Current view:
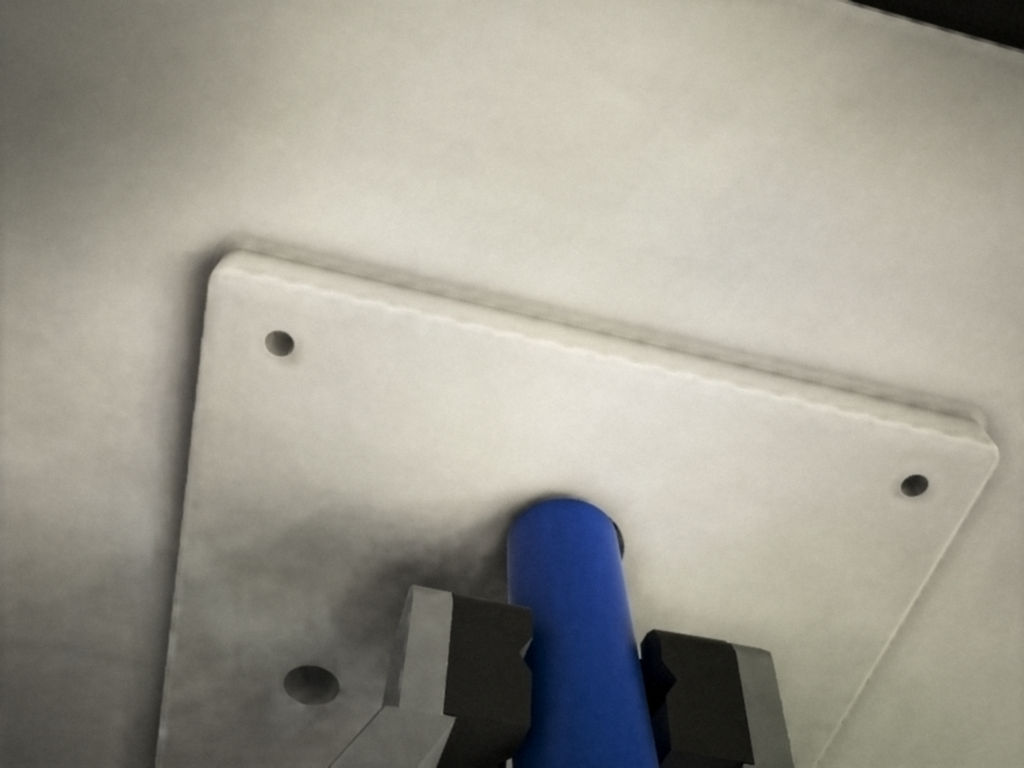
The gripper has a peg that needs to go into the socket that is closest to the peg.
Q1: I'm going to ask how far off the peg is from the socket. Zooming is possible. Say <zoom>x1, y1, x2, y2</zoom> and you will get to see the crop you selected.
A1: <zoom>280, 268, 780, 768</zoom>
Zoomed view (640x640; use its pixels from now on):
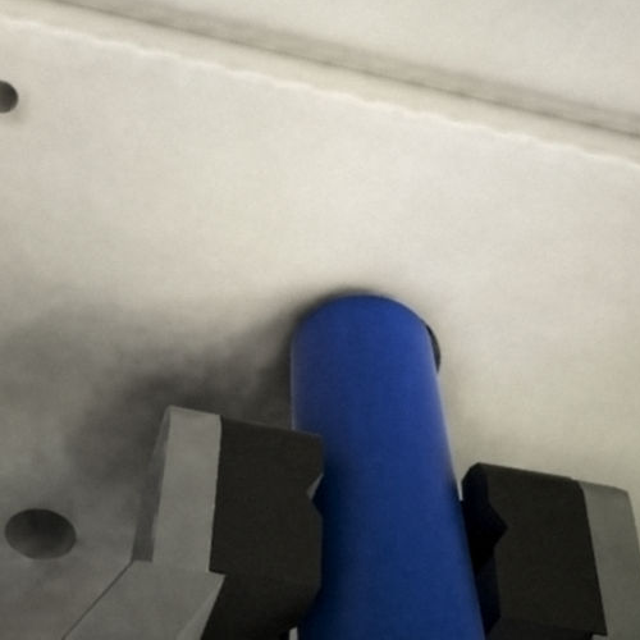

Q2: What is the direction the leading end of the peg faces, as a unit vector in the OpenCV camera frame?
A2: [-0.02, -0.49, 0.87]

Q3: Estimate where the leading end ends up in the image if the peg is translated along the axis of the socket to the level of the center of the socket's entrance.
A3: (360, 341)

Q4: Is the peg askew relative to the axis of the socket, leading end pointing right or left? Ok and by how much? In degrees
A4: Left, 2 degrees

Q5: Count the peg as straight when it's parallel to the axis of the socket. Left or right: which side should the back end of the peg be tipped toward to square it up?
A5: Left

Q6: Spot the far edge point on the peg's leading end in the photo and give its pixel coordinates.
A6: (364, 404)

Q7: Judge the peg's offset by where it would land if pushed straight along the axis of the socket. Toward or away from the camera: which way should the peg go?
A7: Away from the camera

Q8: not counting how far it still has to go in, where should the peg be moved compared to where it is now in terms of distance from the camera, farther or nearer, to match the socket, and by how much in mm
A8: farther, 3.0 mm

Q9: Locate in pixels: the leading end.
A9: (360, 349)

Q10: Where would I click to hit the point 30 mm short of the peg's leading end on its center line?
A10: (381, 552)

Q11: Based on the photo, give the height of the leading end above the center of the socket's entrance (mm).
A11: 1.6 mm

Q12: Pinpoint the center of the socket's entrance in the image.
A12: (365, 361)
